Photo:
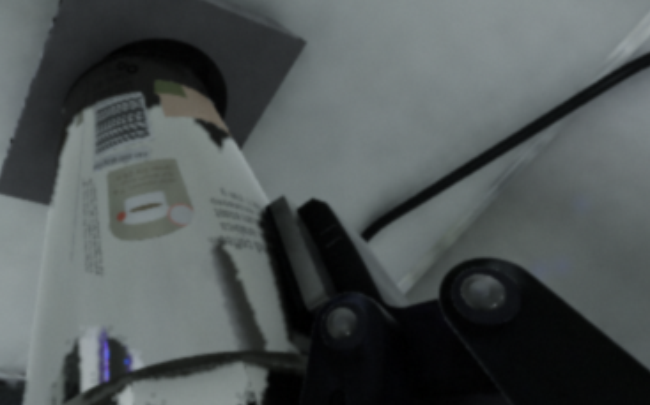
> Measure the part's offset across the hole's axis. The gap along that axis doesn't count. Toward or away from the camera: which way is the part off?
Away from the camera
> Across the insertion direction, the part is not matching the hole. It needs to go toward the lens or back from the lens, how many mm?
Toward the lens, 2.8 mm.
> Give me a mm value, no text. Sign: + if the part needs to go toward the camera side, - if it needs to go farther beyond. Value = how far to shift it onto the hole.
2.8
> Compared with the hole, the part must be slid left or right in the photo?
Right
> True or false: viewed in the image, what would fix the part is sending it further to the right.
True
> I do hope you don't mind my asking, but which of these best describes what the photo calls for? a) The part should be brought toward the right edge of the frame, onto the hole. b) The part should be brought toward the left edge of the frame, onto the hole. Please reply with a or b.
a
